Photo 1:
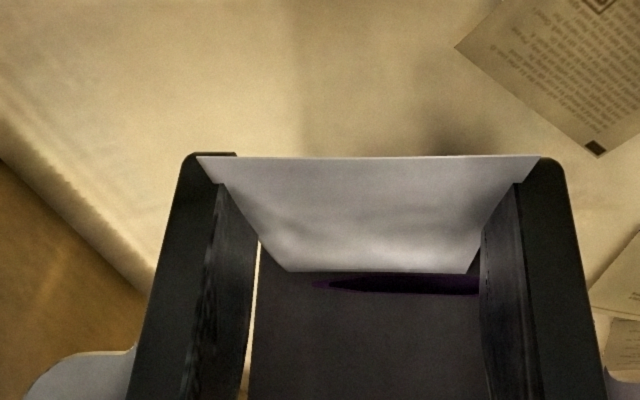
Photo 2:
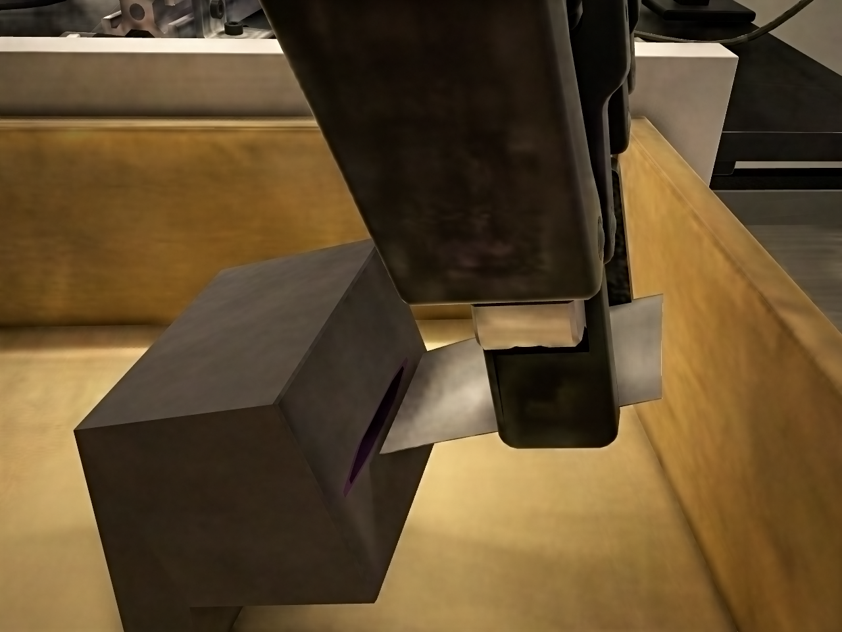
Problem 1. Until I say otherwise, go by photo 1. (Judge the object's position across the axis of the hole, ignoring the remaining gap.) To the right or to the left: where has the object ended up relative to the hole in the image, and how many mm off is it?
To the left, 10 mm
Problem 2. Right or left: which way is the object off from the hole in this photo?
It's off to the left.
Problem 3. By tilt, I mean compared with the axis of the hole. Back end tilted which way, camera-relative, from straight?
Toward the camera.
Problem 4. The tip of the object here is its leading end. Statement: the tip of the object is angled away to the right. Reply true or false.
true
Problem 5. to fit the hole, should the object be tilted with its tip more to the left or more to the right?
left
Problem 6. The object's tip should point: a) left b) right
a
